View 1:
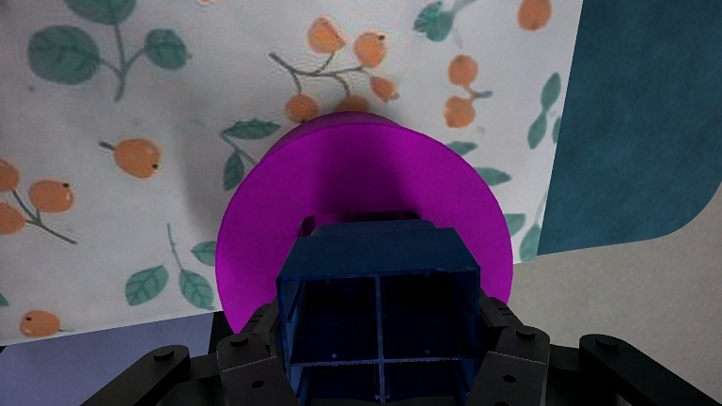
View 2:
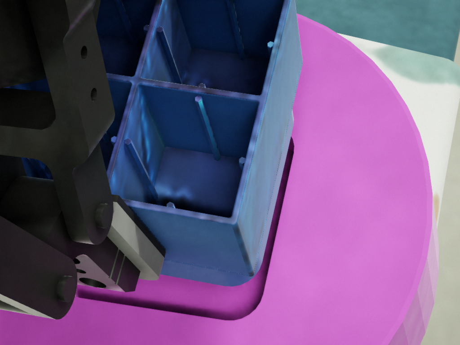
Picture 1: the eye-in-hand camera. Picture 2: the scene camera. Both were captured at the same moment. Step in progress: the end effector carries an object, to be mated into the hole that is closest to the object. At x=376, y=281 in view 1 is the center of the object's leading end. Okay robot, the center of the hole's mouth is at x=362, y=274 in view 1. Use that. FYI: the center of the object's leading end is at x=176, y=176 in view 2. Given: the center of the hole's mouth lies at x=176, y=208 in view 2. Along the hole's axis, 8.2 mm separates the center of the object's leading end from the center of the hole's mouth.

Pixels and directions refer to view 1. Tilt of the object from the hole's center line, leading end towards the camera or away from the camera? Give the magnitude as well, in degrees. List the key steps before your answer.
Leading end at x=376, y=281
50 mm back along its center line: x=380, y=351
If it were straight, that would be at x=379, y=338
The difference has a component of 13.7 px away from the camera
At about 2.8 px/mm, that's 13.7 / 2.8 = 4.9 mm
Its back end leans asin(4.9 / 50) = 6° that way, so its leading end points towards the camera
Final answer: Towards, 6°

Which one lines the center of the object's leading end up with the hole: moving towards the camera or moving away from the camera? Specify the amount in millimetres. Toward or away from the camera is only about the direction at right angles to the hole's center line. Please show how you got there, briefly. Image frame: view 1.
View 1: leading end at x=376, y=281, hole at x=362, y=274
View 2: leading end at x=176, y=176, hole at x=176, y=208
Let g be the gap along the axis, d the offset away from view 1's camera, and s the offset to the right in view 1
s ≈ 6.5 mm
In view 1 it looks 2.9 mm out along the axis: 0.35 g + 0.94 d - 0.05 s = 2.9
In view 2 it looks 7.5 mm out along the axis: 0.48 g - 0.65 d + 0.59 s = 7.5
Solving: g = 8.2 mm, d = 0.4 mm
Final answer: Towards, 0.4 mm

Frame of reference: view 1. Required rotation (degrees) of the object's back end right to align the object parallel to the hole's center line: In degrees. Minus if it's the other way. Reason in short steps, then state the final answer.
Leading end at x=376, y=281
50 mm back along its center line: x=380, y=351
If it were straight, that would be at x=379, y=338
The difference has a component of 0.4 px right
At about 3.05 px/mm, that's 0.4 / 3.05 = 0.1 mm
Its back end leans asin(0.1 / 50) = 0° that way
Final answer: 0

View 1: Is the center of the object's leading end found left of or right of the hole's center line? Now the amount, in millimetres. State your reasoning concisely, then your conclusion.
Leading end at x=376, y=281, hole at x=362, y=274
Gap along the axis ≈ 8.2 mm
Pushed straight in, it lands at x=376, y=274
Its miss has a component of 13.7 px right
Scale that way ≈ 2.09 px/mm
Offset = 13.7 / 2.09 = 6.6 mm
Final answer: Right, 6.6 mm
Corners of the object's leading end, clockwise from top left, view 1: x=308, y=224, x=440, y=217, x=440, y=334, x=319, y=338
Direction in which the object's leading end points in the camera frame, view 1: [0.02, -0.27, 0.96]
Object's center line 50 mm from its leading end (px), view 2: x=139, y=89
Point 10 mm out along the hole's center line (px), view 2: x=167, y=194
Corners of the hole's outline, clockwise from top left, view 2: x=107, y=107, x=299, y=125, x=256, y=325, x=51, y=293
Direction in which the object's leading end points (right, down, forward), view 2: [0.13, 0.41, 0.90]
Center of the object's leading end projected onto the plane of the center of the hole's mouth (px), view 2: x=184, y=188

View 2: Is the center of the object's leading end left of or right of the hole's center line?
Right

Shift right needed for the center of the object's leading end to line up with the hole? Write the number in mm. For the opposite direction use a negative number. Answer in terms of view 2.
-2.2

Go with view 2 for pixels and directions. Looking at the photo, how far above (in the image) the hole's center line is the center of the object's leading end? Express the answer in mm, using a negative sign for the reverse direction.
6.2

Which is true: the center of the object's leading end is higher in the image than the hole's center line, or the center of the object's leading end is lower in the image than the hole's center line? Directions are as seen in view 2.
Higher

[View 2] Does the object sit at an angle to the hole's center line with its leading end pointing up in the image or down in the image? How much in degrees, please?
Up, 1°

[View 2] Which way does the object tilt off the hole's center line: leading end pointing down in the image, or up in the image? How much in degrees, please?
Up, 1°
